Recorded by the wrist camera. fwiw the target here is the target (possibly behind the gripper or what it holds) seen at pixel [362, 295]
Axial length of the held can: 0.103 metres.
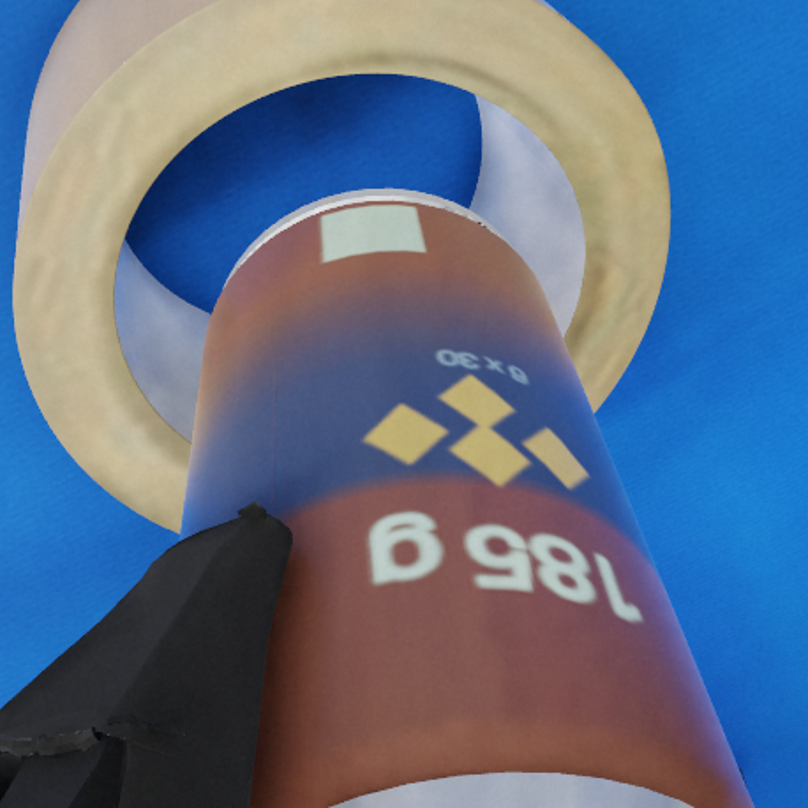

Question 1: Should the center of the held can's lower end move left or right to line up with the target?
Right
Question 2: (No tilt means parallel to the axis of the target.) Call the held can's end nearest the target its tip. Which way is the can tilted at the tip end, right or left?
Right
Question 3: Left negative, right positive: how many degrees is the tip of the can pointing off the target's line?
9°
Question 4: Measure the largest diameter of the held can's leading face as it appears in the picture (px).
327 px
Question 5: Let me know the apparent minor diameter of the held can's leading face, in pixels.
281 px
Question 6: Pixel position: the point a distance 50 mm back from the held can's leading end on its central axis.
[408, 560]
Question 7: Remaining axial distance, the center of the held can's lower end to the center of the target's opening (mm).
11.9 mm
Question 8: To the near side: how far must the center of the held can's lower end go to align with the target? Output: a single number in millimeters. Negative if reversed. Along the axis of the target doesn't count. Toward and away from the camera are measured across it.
+1.0
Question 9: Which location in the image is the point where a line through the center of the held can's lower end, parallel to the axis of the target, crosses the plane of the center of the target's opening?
[361, 301]
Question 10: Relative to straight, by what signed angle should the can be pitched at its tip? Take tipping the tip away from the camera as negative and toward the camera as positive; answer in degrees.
+5°
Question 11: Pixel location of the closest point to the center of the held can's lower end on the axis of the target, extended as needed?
[380, 333]
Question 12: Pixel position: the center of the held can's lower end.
[379, 340]
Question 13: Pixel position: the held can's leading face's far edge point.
[432, 462]
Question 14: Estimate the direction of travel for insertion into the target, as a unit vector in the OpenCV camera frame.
[-0.27, -0.49, 0.83]
